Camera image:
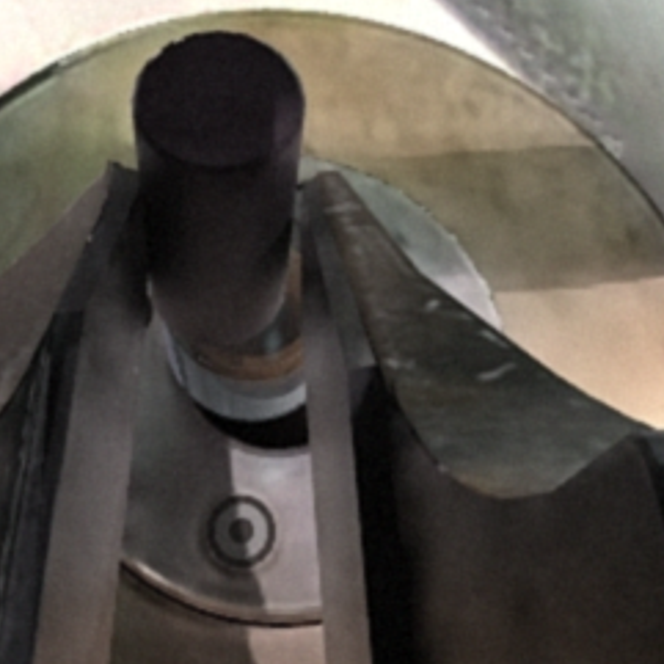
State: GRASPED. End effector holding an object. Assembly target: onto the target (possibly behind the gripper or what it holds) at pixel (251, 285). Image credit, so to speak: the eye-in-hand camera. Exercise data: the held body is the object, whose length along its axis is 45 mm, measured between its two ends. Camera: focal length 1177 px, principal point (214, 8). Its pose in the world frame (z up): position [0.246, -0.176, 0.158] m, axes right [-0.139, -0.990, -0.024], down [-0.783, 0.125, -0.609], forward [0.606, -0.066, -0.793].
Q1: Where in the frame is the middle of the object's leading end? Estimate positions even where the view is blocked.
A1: (218, 283)
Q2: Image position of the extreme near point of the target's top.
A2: (254, 375)
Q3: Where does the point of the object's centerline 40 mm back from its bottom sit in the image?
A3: (218, 121)
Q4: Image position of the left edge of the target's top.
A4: (159, 287)
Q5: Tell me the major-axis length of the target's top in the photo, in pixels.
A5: 182 px
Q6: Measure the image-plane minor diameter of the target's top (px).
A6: 169 px
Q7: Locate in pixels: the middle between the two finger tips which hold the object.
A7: (218, 162)
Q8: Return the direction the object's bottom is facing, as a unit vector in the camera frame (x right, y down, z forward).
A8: [0.00, 0.61, 0.79]
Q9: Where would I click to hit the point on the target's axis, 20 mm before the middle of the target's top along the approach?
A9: (251, 214)
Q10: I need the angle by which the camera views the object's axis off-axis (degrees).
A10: 24°
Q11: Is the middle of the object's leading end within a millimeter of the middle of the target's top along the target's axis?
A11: Yes
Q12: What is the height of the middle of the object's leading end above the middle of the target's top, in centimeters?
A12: 0.06 cm
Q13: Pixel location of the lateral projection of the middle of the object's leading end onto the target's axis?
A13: (251, 284)
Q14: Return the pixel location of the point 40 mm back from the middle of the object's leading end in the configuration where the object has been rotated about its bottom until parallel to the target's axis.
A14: (209, 122)
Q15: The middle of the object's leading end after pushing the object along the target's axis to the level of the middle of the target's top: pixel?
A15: (218, 285)
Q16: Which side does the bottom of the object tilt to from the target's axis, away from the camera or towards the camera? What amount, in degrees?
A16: 0°
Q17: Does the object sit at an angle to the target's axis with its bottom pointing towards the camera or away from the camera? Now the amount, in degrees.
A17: 0°
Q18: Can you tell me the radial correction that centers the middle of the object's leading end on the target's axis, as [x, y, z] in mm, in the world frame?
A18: [-0.7, -4.3, 0.0]
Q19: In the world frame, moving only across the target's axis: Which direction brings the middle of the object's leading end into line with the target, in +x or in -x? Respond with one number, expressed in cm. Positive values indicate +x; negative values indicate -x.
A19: -0.07
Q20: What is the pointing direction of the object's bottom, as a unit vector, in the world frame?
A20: [0.00, 0.02, -1.00]
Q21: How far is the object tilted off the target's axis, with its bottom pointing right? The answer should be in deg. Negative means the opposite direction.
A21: -1
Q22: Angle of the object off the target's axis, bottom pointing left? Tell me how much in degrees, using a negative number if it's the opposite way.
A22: 1
